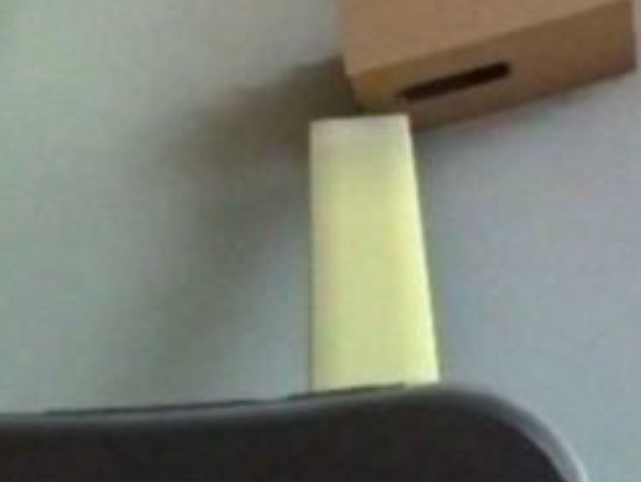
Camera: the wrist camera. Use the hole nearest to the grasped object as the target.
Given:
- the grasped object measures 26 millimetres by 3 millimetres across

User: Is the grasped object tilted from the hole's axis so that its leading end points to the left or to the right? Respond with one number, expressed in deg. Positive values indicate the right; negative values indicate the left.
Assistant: 1.3

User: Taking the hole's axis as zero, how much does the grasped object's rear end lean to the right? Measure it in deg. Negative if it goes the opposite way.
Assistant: -1.3

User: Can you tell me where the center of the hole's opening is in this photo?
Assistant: (453, 83)

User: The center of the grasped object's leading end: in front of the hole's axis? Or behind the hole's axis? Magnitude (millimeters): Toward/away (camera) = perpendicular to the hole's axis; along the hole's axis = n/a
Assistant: 4 mm behind

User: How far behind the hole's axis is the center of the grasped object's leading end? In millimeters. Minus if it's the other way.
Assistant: 4

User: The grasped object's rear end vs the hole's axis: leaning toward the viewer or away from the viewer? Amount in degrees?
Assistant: 12.0° toward

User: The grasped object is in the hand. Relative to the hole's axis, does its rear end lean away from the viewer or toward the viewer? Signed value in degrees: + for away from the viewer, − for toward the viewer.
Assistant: -12.0

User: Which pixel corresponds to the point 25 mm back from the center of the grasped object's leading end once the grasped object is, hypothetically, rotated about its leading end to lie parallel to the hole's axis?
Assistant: (367, 201)

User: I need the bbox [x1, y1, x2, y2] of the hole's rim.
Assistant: [395, 60, 511, 105]

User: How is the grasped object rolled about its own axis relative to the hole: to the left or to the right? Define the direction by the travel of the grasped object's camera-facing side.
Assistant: Right

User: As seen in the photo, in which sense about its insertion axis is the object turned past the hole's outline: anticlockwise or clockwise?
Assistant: clockwise

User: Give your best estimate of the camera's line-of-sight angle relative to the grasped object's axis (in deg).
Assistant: 42.2

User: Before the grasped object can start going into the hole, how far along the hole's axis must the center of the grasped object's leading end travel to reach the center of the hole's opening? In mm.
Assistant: 4 mm

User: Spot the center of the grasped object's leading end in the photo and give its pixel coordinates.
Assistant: (357, 122)

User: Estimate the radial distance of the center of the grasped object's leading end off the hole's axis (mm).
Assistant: 27
